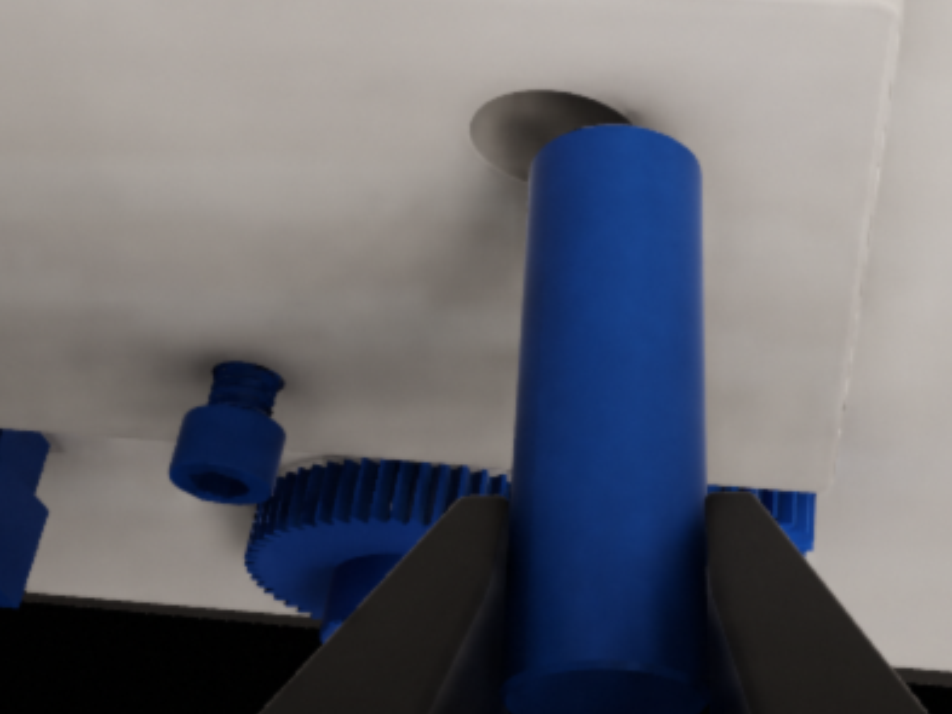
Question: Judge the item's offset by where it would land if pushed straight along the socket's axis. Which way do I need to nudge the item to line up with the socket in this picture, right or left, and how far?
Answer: Left, 6.1 mm
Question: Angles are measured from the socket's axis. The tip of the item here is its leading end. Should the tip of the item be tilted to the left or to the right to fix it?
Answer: The tip should be tilted to the right.
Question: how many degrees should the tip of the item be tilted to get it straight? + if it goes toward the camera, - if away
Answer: +3.0°
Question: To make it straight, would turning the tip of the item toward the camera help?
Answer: Yes
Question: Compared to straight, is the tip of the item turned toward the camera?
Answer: No
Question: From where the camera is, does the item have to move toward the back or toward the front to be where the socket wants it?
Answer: back
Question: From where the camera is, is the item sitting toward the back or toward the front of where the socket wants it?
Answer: front
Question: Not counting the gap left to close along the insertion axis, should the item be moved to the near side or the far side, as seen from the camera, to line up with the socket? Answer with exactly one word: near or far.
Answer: far
